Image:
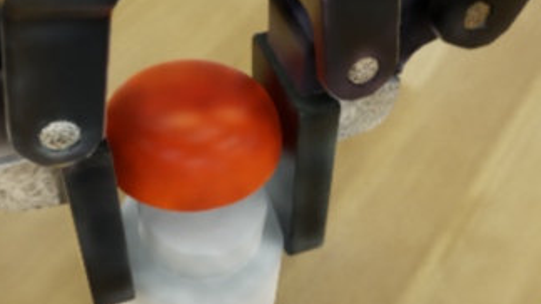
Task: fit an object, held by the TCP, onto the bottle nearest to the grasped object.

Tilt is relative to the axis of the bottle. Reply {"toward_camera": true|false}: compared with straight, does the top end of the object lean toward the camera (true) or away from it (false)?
{"toward_camera": false}
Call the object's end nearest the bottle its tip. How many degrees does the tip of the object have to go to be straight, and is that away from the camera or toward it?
12°, away from the camera
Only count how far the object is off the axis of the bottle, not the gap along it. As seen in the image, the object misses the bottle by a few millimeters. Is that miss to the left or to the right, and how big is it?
To the left, 2.4 mm
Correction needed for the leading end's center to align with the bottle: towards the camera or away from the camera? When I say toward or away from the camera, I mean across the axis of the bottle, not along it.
towards
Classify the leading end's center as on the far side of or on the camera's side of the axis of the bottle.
far side
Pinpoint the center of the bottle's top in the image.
(203, 196)
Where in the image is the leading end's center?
(192, 148)
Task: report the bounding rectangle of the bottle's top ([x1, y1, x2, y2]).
[138, 144, 266, 253]
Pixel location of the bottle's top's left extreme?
(136, 192)
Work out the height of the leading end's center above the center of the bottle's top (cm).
0.57 cm
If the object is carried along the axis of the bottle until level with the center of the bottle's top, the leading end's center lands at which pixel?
(191, 166)
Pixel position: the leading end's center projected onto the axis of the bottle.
(205, 178)
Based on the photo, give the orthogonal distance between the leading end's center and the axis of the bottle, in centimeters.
0.64 cm
